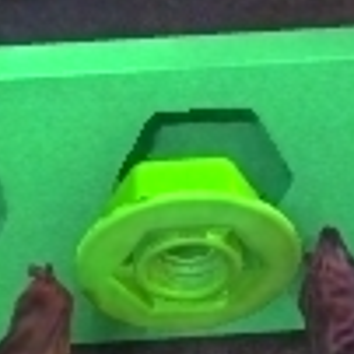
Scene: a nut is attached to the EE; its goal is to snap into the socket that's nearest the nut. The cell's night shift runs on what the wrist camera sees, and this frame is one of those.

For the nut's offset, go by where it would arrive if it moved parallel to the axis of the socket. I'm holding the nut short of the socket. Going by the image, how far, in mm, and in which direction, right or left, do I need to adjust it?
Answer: 4.0 mm, right
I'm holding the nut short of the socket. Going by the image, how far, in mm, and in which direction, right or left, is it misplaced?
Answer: 4.0 mm, left
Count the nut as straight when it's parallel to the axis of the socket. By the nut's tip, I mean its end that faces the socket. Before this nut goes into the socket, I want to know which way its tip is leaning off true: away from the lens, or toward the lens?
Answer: Toward the lens
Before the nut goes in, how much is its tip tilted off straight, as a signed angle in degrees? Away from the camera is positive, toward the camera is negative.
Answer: -14.1°
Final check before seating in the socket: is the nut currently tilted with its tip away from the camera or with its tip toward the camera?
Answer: It is tilted with its tip 14.1° toward the camera.
